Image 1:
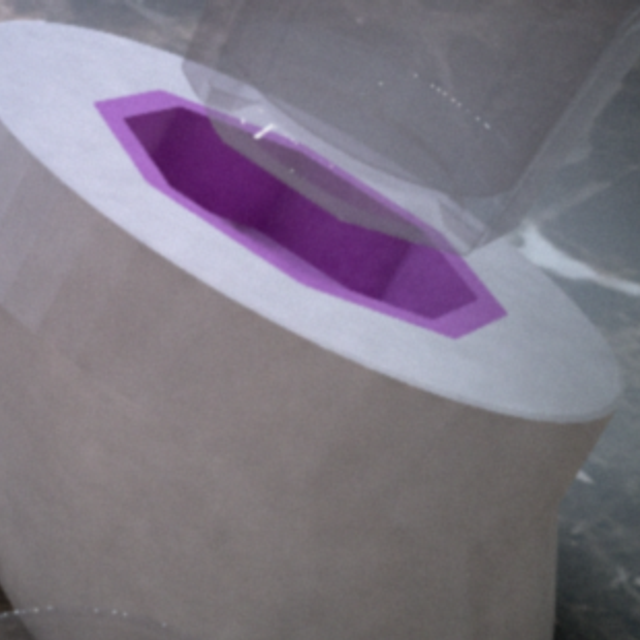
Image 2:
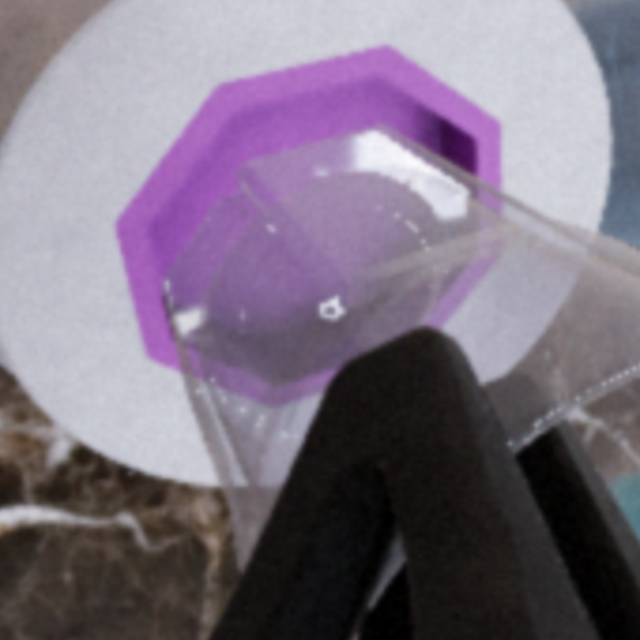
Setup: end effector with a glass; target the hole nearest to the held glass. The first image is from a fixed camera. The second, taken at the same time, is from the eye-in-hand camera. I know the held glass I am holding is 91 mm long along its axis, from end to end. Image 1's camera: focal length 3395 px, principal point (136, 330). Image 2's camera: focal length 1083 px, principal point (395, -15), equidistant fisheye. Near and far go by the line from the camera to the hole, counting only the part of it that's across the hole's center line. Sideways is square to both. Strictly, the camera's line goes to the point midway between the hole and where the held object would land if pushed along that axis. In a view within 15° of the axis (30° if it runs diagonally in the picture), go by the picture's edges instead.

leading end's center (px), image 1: (346, 152)
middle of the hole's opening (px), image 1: (302, 209)
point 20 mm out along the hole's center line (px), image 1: (355, 114)
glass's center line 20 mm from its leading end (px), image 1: (398, 58)
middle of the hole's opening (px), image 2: (324, 241)
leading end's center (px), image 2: (331, 288)
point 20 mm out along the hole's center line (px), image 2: (363, 298)
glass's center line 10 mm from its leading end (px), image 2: (353, 314)
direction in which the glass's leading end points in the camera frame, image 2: [-0.44, -0.24, 0.87]
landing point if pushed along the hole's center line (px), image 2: (309, 254)
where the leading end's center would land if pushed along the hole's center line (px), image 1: (314, 210)
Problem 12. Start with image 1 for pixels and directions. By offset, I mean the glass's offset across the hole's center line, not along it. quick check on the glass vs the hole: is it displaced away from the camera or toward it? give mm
away from the camera, 3.3 mm
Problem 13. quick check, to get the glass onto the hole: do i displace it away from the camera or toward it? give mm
toward the camera, 3.3 mm
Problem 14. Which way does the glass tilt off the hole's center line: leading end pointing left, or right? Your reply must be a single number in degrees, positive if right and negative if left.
+1
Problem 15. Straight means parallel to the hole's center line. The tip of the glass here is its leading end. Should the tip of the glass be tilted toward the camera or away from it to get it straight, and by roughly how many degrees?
Toward the camera, 5°
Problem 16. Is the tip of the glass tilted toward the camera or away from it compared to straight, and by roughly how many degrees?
Away from the camera, 5°
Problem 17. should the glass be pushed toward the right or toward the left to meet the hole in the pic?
toward the left
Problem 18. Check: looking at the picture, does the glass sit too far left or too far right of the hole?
Too far right
